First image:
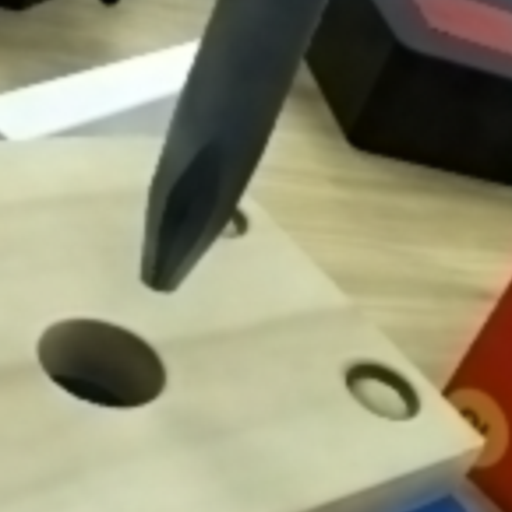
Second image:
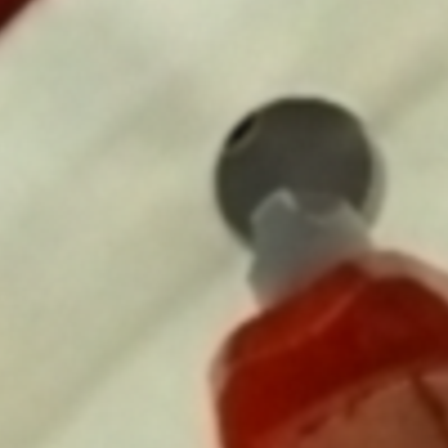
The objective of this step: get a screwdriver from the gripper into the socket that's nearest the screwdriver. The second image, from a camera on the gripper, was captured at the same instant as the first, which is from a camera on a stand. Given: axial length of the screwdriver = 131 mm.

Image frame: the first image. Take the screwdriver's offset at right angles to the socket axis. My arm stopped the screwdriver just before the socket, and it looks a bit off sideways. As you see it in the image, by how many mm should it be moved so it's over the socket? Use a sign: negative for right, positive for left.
+2 mm
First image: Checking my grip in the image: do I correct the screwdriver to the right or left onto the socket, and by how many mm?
Left, 2 mm
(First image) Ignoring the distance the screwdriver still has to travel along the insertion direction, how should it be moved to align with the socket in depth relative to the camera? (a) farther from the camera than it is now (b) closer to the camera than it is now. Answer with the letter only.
b
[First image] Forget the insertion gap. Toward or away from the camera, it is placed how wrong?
Too far away from the camera
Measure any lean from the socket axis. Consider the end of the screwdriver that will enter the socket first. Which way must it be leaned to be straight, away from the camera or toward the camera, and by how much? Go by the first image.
Away from the camera, 9°
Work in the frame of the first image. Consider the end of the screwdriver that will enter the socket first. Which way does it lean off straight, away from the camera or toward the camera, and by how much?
Toward the camera, 9°
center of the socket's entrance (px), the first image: [102, 360]
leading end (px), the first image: [156, 285]
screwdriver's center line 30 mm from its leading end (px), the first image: [256, 38]
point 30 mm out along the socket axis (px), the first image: [197, 145]
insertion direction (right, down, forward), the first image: [-0.42, 0.77, 0.47]
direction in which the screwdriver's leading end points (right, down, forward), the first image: [-0.40, 0.85, 0.34]
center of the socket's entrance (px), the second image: [301, 181]
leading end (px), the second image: [289, 212]
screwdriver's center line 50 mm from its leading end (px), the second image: [375, 413]
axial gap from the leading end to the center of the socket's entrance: 11 mm
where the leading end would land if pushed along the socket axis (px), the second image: [275, 196]
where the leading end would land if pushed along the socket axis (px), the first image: [123, 360]
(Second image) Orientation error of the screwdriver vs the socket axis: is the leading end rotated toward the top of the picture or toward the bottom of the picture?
up
